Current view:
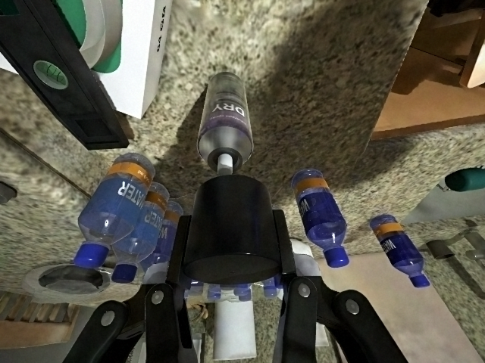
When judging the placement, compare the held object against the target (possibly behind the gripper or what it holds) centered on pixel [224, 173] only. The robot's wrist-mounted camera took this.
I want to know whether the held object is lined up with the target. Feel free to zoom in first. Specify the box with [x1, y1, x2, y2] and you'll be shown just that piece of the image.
[160, 130, 300, 270]
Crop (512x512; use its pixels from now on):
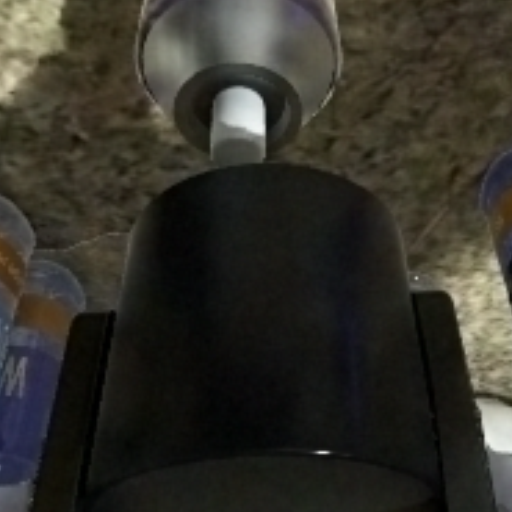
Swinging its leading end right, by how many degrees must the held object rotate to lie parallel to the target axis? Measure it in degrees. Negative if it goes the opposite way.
-1
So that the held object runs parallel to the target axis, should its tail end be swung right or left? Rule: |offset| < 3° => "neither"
neither
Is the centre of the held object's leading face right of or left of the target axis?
right
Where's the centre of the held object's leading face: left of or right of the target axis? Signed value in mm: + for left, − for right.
-6.0
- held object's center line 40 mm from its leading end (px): (267, 473)
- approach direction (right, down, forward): [-0.05, -0.74, 0.67]
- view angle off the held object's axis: 54°
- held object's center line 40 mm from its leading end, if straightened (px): (271, 473)
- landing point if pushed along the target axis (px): (265, 154)
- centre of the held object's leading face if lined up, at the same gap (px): (235, 260)
